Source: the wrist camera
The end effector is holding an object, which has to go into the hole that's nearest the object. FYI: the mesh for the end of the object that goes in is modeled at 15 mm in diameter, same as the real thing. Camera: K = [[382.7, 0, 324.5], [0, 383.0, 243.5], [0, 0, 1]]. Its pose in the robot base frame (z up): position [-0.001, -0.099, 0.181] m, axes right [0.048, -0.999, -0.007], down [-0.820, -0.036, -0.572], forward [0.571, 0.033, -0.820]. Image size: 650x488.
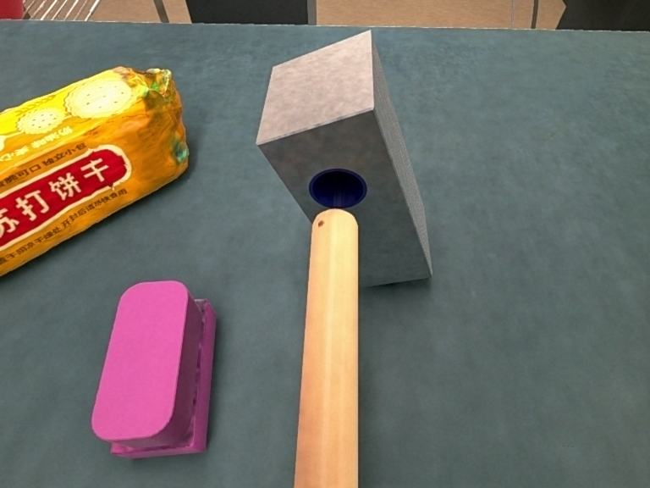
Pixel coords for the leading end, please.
(335, 214)

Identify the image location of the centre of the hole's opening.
(337, 189)

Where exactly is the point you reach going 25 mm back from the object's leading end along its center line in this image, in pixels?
(333, 283)

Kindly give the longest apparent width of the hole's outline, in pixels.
51

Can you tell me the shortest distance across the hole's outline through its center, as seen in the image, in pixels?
35

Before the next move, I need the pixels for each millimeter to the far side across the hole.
1.9

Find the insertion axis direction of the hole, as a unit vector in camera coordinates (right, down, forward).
[0.05, -0.82, 0.57]

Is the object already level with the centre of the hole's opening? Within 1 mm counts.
no

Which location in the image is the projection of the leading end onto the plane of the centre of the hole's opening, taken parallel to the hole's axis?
(337, 179)

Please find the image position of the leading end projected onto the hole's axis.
(336, 224)

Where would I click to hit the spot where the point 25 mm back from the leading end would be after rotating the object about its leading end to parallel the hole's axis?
(332, 280)

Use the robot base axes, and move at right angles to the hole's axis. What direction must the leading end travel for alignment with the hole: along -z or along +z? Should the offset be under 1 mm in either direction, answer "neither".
-z

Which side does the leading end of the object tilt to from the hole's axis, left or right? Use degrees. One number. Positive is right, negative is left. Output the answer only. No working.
0

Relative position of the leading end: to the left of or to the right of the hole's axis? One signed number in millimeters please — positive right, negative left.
-0.4

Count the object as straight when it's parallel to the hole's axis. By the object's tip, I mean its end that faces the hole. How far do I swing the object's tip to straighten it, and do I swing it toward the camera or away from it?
5°, away from the camera

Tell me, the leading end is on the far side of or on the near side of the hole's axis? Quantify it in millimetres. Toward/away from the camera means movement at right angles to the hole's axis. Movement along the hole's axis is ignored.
5.3 mm to the near side

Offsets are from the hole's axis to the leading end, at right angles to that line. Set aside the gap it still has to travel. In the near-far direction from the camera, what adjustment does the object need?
Move it farther from the camera.

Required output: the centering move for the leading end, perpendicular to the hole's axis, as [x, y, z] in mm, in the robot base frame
[0.0, -0.4, -5.3]

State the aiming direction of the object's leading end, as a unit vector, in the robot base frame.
[1.00, 0.00, 0.09]

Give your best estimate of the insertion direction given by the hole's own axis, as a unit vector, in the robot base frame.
[1.00, 0.00, 0.00]
